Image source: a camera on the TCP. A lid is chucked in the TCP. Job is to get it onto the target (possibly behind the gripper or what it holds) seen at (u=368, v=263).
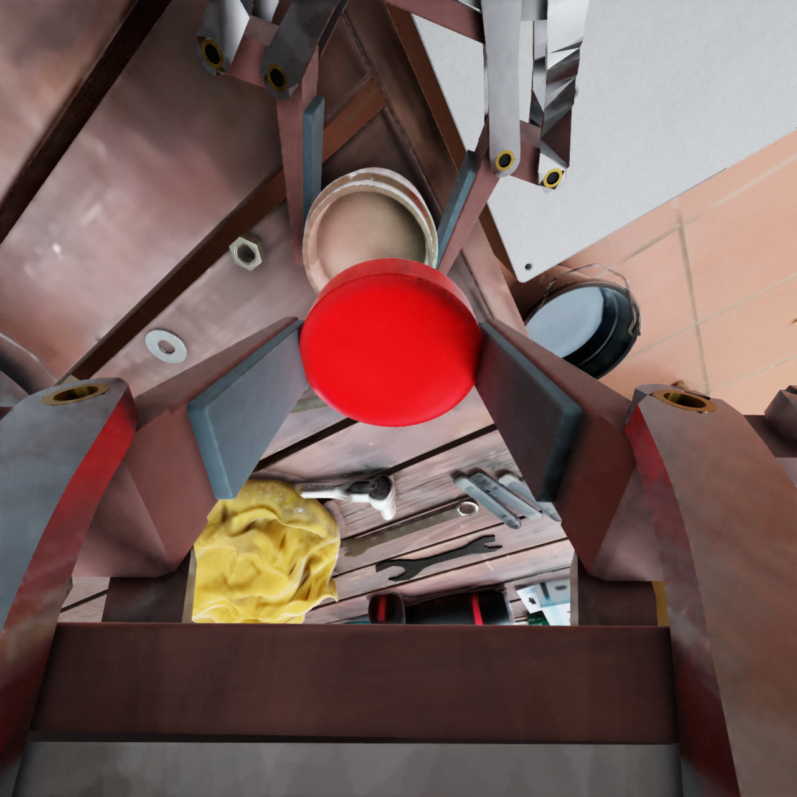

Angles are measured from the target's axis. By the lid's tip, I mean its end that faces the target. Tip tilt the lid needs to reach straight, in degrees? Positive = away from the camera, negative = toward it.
+4°

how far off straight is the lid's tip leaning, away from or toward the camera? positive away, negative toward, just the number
-4°

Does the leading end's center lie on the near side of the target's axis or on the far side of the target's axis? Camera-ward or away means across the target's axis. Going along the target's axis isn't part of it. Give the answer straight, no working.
Far side
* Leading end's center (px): (392, 343)
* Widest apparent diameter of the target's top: 141 px
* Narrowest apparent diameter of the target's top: 128 px
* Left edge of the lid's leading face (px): (307, 331)
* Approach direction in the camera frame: [0.00, -0.62, 0.79]
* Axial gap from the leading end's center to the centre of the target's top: 34.5 mm
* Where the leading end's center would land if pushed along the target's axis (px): (393, 304)
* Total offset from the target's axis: 19.3 mm
